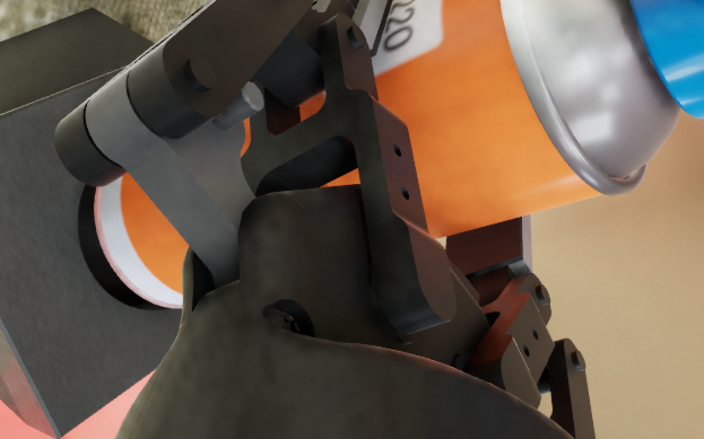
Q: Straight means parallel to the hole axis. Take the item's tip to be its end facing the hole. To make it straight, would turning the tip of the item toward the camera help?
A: No
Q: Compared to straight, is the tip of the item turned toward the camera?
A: Yes
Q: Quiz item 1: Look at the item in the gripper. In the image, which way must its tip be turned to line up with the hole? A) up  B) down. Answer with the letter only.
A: A
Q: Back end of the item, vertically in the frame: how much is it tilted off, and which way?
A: 13°, up
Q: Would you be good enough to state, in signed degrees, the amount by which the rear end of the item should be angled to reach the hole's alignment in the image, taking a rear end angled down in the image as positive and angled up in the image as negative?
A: +13°
